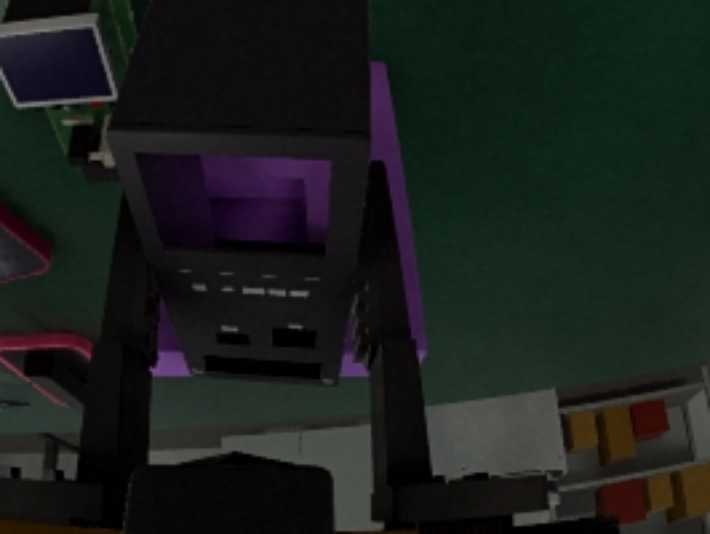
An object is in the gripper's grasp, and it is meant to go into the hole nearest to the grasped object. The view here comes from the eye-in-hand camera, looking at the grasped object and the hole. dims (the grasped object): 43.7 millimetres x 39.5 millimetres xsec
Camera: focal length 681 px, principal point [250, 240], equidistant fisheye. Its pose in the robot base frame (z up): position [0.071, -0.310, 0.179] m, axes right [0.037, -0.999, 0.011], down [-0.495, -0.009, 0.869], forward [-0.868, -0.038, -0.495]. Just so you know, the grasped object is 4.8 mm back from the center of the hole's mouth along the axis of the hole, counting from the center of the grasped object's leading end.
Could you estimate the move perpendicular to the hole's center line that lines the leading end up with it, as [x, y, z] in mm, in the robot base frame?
[0.0, 8.0, -26.1]
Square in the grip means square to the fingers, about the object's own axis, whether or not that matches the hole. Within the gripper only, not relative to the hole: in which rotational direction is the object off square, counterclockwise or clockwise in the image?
Clockwise
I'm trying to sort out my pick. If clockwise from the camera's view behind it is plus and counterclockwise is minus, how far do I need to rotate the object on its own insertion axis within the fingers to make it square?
-5.2°
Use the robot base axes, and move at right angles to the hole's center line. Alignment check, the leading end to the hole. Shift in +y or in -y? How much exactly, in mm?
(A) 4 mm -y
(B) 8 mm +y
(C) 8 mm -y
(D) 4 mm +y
B
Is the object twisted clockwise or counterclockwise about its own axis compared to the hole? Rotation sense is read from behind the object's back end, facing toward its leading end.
clockwise
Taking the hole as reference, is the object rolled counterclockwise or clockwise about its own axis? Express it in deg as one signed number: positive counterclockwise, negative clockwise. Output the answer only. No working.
-6.4
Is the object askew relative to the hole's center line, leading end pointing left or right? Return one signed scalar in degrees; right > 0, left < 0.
5.9
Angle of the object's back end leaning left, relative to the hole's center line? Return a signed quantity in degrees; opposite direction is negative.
5.9
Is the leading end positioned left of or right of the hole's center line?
right
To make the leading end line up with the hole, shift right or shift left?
left
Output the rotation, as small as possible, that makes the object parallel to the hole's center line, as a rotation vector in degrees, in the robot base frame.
[0, -4, -6]
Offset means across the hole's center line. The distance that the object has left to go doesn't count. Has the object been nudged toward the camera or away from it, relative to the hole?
Toward it
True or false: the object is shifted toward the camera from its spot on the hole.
True
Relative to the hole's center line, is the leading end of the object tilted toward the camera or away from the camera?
toward
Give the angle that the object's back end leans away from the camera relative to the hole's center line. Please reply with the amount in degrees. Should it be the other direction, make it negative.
3.1
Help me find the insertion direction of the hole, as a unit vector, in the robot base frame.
[-1.00, 0.00, 0.00]
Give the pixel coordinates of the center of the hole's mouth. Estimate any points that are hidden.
[241, 237]
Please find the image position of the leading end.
[271, 310]
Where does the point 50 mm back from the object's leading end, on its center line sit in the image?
[263, 203]
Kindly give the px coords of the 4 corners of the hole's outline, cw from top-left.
[178, 176], [304, 178], [311, 305], [171, 303]
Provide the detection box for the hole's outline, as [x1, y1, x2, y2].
[171, 176, 311, 305]
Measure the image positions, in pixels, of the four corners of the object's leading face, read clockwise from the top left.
[212, 241], [345, 248], [338, 387], [190, 376]
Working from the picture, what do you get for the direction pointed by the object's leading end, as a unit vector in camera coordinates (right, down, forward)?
[0.06, 0.55, 0.83]
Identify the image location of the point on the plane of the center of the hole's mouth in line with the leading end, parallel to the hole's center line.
[270, 317]
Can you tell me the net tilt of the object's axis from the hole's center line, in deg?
6.7°
